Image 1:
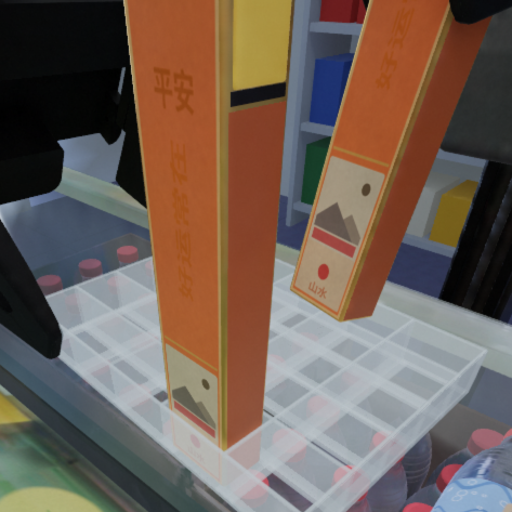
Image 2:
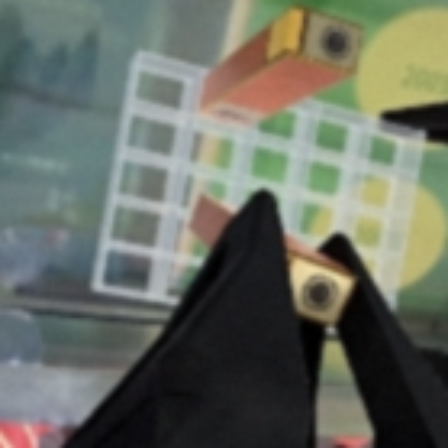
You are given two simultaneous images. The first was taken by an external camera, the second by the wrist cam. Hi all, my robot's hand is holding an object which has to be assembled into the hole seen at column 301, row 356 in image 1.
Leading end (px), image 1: (329, 304)
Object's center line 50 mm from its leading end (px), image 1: (421, 32)
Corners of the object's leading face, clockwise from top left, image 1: (287, 290), (320, 286), (372, 318), (339, 324)
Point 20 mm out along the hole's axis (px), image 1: (312, 278)
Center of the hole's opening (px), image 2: (214, 192)
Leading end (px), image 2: (220, 221)
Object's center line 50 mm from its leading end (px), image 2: (266, 256)
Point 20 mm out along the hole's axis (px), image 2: (235, 186)
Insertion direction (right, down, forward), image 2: [-0.34, -0.06, 0.94]
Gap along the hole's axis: 10.1 mm
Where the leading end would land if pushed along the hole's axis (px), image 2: (211, 222)
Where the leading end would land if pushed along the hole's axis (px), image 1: (323, 340)
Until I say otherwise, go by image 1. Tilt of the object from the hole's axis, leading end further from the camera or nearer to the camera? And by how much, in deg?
Nearer, 8.9°
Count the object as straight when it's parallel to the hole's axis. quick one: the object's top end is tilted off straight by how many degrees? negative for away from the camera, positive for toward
-8.9°
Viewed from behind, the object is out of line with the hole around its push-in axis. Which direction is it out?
Clockwise
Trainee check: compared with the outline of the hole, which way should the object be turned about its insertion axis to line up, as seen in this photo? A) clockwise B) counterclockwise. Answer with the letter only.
B
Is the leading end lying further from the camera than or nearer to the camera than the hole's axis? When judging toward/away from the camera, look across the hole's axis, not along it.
Further
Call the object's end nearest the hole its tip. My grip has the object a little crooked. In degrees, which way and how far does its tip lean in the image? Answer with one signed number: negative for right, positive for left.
9.0°
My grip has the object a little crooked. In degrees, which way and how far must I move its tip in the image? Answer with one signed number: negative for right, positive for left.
-9.0°
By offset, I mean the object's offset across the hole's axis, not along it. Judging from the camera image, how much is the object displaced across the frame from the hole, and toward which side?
4.5 mm toward the right
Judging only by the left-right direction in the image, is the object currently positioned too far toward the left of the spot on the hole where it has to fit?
No
